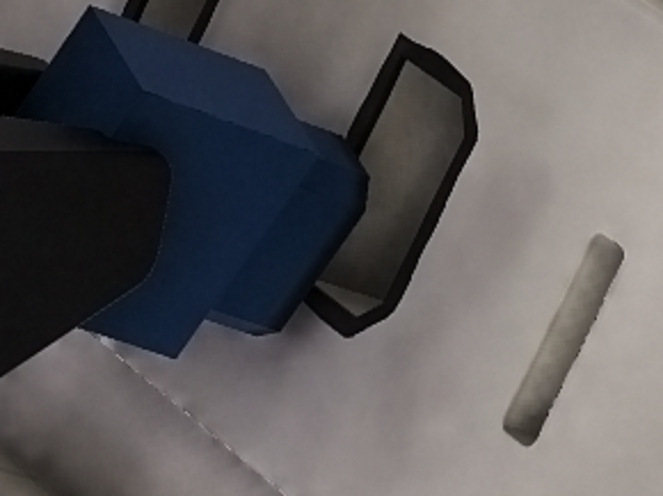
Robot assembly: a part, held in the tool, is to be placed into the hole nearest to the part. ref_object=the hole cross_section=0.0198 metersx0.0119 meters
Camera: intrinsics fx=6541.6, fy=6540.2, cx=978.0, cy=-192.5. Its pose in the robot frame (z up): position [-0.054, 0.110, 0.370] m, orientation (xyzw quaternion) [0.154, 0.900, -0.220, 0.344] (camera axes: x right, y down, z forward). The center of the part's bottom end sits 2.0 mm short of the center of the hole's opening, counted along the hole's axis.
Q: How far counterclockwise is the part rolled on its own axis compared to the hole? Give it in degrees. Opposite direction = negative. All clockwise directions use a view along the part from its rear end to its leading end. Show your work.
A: Across its leading end, its midline runs from (248,322) to (361,163)
Matched to the hole, that would run from (259,334) to (350,151)
So it's rolled about 14° clockwise
So: -14
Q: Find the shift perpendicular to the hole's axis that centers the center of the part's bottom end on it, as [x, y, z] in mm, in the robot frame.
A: [-7.7, -1.8, 0.0]
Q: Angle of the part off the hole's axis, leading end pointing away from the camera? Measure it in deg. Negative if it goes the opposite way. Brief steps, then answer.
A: If it were straight, the part would be seen about 52° from end-on
It's seen about 53° from end-on
Its rear end leans 53 - 52 = 1° away from the camera, so its leading end points towards the camera
So: -1
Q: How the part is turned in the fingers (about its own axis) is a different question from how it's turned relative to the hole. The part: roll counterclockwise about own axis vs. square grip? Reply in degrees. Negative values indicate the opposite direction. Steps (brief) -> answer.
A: Across its leading end, its midline runs from (248,322) to (361,163)
Square in the fingers, that would run from (258,334) to (350,152)
So it's rolled about 13° clockwise
So: -13
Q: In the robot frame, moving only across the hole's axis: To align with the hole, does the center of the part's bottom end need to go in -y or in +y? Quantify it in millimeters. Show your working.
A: Move down in the image ≈ -6.0 mm, along [0.58, 0.81, 0.00]
Move away from the camera ≈ -5.3 mm, along [0.81, -0.58, 0.00]
y: -6.0 × 0.81 + -5.3 × -0.58 = -1.8 mm
So: -y, 1.8 mm
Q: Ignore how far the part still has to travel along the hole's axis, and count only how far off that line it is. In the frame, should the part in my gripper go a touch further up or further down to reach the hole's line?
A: up
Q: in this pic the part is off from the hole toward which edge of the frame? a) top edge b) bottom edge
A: b
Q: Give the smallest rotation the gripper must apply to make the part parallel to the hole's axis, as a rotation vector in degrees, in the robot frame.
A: [-1, 0, 0]
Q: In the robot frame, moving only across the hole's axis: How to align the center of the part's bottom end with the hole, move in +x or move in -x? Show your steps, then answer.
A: Move down in the image ≈ -6.0 mm, along [0.58, 0.81, 0.00]
Move away from the camera ≈ -5.3 mm, along [0.81, -0.58, 0.00]
x: -6.0 × 0.58 + -5.3 × 0.81 = -7.8 mm
So: -x
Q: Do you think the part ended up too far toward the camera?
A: No
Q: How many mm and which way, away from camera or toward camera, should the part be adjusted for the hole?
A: 5.3 mm toward the camera.
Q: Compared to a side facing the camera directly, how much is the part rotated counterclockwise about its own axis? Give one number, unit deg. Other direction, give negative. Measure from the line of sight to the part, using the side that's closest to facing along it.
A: -25
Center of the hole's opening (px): (385,191)
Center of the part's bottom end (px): (304,243)
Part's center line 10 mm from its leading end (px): (208,210)
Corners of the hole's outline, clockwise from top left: (401,54), (478,108), (369,331), (294,272)
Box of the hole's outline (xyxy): [294, 54, 478, 331]
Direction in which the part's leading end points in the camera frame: [0.69, 0.31, 0.65]
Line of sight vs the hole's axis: 52 degrees
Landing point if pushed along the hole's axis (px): (323,249)
